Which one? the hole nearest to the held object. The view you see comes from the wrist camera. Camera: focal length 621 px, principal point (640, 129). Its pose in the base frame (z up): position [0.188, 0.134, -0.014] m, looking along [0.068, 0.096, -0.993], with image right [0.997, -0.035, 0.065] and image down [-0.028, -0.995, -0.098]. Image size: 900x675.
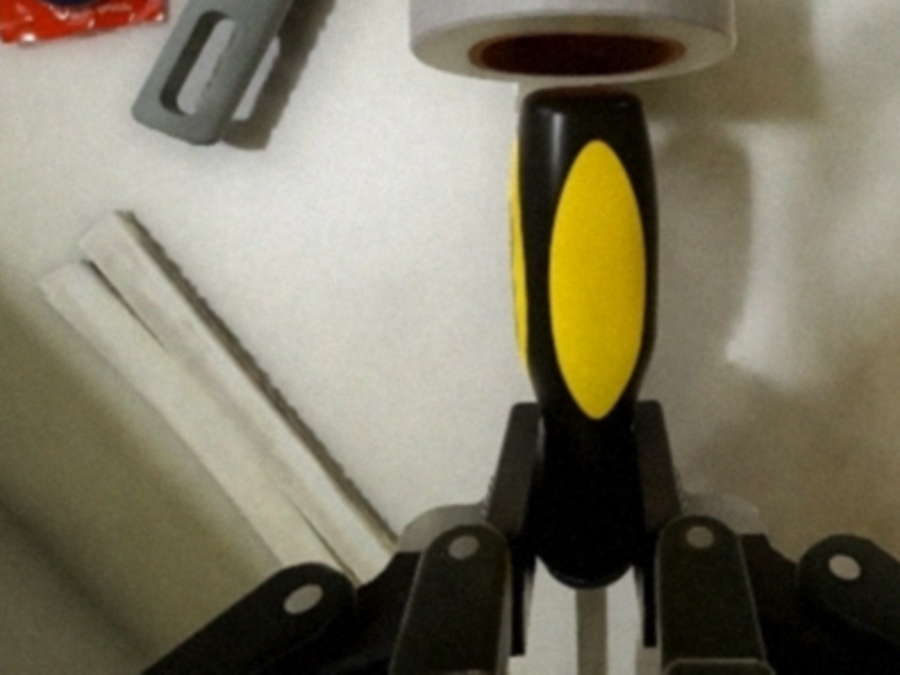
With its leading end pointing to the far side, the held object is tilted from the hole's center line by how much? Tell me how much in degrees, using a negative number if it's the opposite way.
-15
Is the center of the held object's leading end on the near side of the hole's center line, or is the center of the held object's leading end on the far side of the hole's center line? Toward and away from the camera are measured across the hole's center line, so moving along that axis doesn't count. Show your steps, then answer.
Leading end at (581, 86), hole at (577, 58)
Gap along the axis ≈ 3.5 mm
Pushed straight in, it lands at (581, 67)
Its miss has a component of 9.6 px to the far side
Scale that way ≈ 1.18 px/mm
Offset = 9.6 / 1.18 = 8.1 mm
Answer: far side
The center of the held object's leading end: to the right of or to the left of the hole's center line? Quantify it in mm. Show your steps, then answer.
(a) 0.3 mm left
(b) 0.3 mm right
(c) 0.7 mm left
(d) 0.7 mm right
Leading end at (581, 86), hole at (577, 58)
Gap along the axis ≈ 3.5 mm
Pushed straight in, it lands at (581, 67)
Its miss has a component of 3.9 px right
Scale that way ≈ 5.79 px/mm
Offset = 3.9 / 5.79 = 0.7 mm
Answer: d
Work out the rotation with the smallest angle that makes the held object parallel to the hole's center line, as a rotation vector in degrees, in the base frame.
[-15, 0, 1]
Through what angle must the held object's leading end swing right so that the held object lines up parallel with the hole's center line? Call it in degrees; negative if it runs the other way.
0
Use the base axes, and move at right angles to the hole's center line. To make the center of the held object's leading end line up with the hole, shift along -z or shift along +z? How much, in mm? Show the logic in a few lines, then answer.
Move right ≈ -0.7 mm, along [1.00, 0.00, -0.03]
Move to the far side ≈ -8.1 mm, along [-0.03, 0.00, -1.00]
z: -0.7 × -0.03 + -8.1 × -1.0 = 8.1 mm
Answer: 8.1 mm +z
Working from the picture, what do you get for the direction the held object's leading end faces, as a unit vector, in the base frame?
[0.01, 0.96, 0.26]
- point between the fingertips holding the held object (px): (588, 445)
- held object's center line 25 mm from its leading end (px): (584, 220)
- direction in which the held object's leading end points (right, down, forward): [0.00, -0.99, -0.17]
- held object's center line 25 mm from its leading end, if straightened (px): (585, 227)
